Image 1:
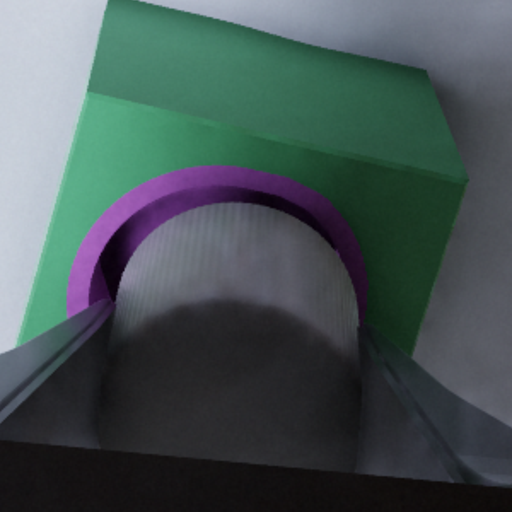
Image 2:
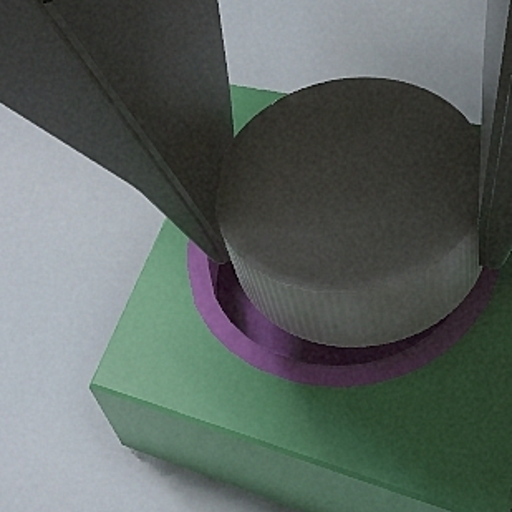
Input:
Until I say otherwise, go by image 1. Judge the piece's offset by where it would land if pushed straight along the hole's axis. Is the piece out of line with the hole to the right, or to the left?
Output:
right
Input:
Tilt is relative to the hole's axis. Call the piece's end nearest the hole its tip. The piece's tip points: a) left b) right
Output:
b
